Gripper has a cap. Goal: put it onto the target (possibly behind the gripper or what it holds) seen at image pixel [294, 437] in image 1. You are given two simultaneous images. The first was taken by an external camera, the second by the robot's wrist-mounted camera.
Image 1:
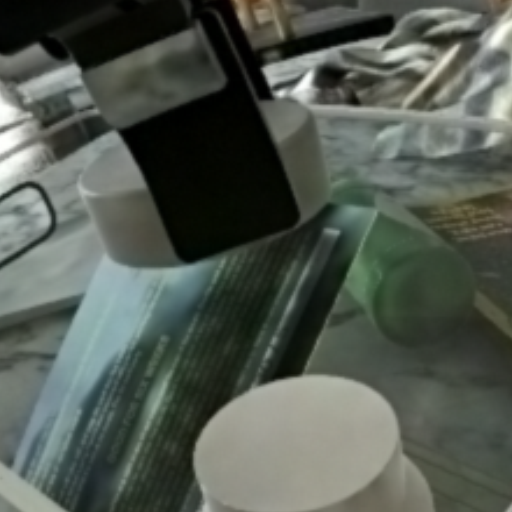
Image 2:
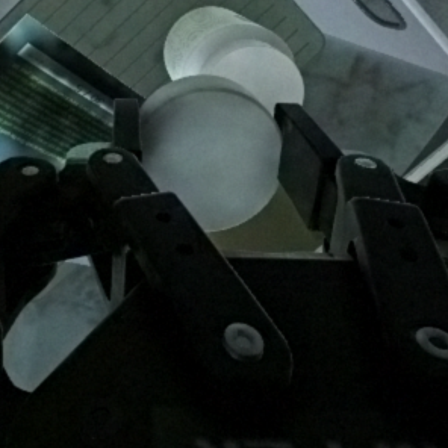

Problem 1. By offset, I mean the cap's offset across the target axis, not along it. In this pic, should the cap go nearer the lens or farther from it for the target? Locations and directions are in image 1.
Nearer
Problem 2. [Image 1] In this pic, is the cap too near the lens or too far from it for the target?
Too far
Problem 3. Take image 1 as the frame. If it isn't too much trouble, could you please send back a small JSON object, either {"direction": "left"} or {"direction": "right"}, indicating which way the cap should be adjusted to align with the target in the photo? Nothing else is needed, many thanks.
{"direction": "right"}
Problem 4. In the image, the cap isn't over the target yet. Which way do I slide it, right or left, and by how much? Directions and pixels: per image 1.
Right, 2.6 mm
